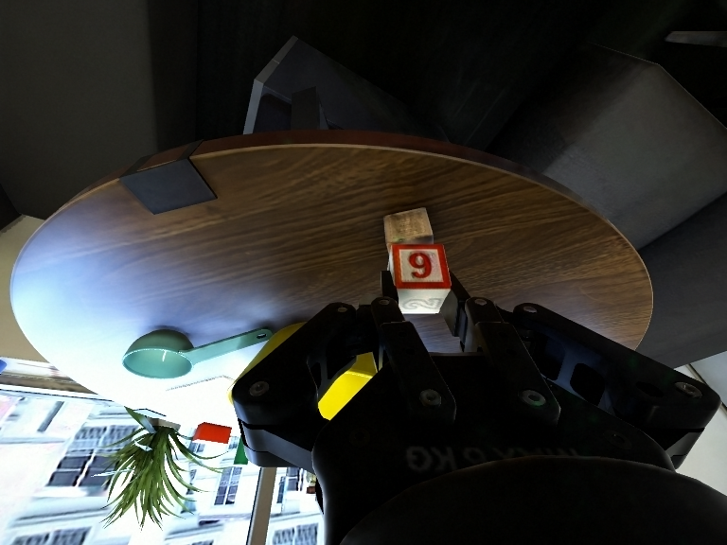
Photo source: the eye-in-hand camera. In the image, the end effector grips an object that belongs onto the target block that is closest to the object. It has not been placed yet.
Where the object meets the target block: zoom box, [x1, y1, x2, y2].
[360, 180, 480, 300]
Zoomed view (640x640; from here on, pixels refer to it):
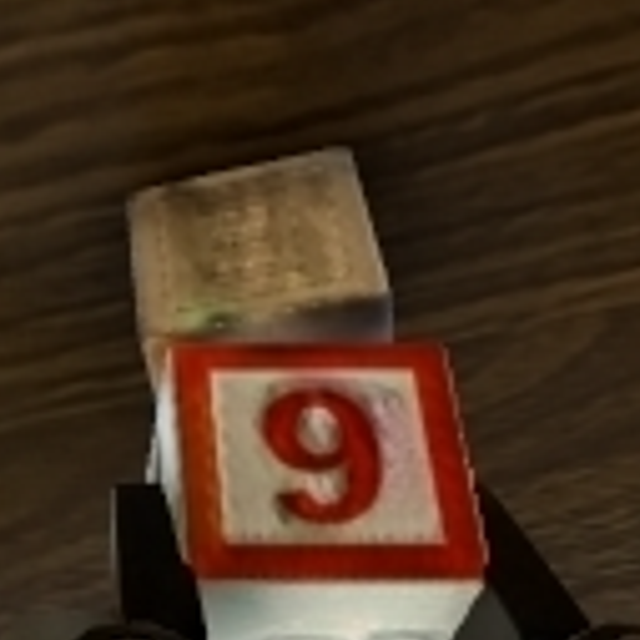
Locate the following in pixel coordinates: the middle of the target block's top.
(278, 404)
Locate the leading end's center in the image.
(283, 421)
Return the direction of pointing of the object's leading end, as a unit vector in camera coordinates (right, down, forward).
[0.00, -0.84, 0.54]
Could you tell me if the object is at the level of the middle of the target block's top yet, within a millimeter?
no
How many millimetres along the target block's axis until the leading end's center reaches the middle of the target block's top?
7.0 mm
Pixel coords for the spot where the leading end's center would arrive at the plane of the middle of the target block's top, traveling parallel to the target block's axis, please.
(275, 379)
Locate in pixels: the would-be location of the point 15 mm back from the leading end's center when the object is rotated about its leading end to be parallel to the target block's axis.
(301, 520)
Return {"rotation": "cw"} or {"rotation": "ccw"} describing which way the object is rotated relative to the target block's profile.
{"rotation": "cw"}
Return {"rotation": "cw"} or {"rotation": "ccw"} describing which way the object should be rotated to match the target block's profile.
{"rotation": "ccw"}
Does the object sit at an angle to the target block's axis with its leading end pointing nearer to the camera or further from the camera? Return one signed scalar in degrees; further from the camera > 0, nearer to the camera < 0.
-9
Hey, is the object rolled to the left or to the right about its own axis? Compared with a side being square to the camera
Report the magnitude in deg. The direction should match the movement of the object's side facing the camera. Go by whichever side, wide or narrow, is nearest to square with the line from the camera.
13° right
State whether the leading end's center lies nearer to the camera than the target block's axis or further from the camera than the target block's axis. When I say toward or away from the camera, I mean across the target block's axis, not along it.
nearer
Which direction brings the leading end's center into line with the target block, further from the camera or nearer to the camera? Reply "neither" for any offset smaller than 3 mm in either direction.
further
